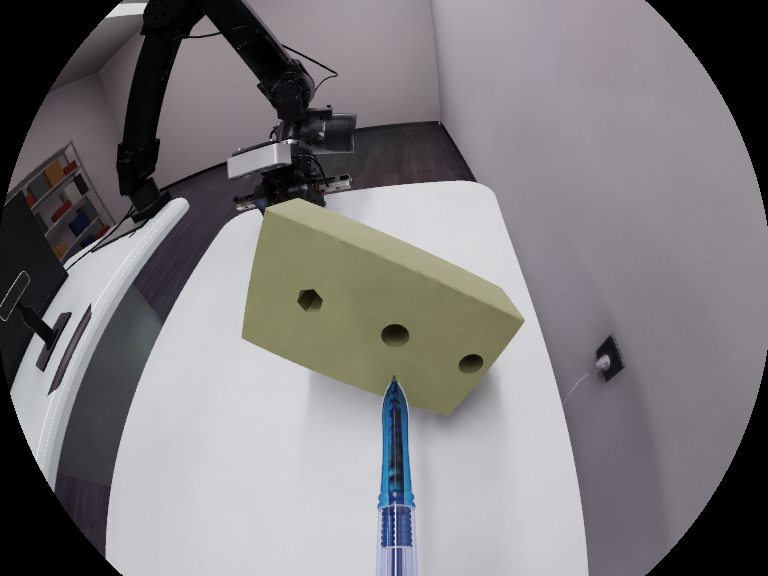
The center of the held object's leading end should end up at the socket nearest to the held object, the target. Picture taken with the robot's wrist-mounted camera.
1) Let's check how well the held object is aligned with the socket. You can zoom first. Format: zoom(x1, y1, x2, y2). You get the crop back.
zoom(270, 270, 440, 440)
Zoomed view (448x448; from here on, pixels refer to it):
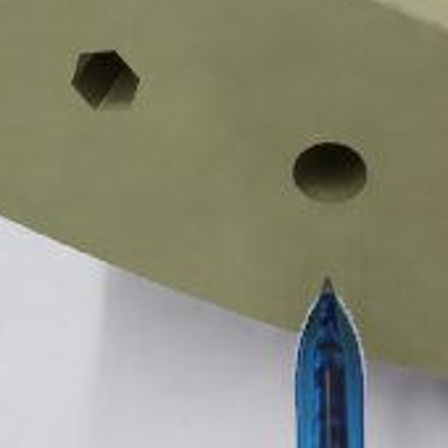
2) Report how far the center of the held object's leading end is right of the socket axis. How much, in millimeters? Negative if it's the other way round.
0.6
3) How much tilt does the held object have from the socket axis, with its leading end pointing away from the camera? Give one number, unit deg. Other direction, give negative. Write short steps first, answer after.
If it were straight, the held object would be seen about 43° from end-on
It's seen about 44° from end-on
Its rear end leans 44 - 43 = 1° away from the camera, so its leading end points toward the camera
Final answer: -1
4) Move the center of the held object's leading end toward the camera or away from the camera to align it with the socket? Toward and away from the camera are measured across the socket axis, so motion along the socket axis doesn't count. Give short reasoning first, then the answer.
Leading end at [327, 277], socket at [330, 173]
Gap along the axis ≈ 18.8 mm
Pushed straight in, it lands at [331, 205]
Its miss has a component of 31.3 px away from the camera
Scale that way ≈ 4.63 px/mm
Offset = 31.3 / 4.63 = 6.8 mm
Final answer: Toward
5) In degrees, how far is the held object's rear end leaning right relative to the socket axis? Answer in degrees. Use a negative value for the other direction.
3
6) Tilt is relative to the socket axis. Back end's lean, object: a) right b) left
a
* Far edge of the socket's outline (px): [328, 203]
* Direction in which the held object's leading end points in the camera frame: [0.01, -0.42, 0.91]
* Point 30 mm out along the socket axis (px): [321, 296]
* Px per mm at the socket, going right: 5.8
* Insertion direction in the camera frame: [0.07, -0.41, 0.91]
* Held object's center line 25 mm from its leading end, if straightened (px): [319, 406]
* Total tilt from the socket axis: 3°
